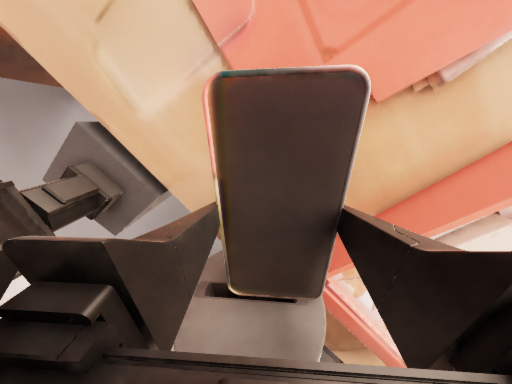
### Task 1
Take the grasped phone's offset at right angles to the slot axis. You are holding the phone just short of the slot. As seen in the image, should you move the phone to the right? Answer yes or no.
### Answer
No

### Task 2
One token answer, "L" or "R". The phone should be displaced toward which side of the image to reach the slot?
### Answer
L

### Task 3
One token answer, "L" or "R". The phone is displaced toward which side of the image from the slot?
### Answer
R
